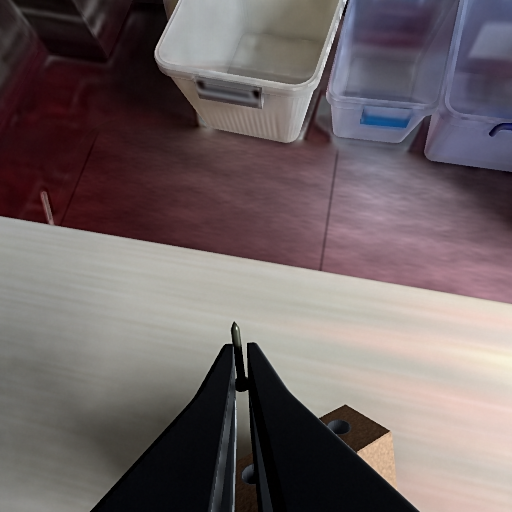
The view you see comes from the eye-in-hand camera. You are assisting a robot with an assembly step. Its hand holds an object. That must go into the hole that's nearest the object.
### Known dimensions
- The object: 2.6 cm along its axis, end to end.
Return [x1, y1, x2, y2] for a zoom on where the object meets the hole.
[90, 230, 360, 500]
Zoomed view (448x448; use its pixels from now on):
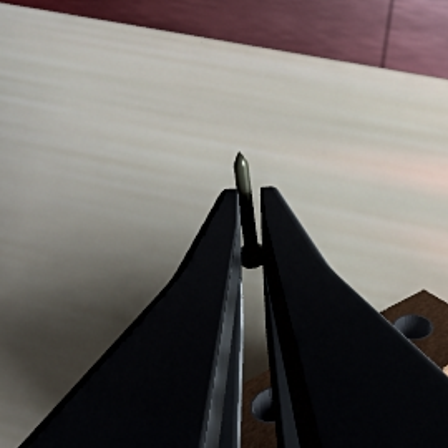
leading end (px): [252, 257]
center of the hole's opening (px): [273, 404]
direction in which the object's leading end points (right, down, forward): [0.08, 0.91, 0.41]
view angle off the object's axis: 45°
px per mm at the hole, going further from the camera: 3.7
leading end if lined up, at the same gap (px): [251, 257]
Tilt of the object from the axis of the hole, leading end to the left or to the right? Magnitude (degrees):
left, 1°
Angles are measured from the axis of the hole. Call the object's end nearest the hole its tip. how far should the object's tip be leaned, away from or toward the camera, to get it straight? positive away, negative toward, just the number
-18°
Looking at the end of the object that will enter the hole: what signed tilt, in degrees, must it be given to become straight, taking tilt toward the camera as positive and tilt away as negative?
18°
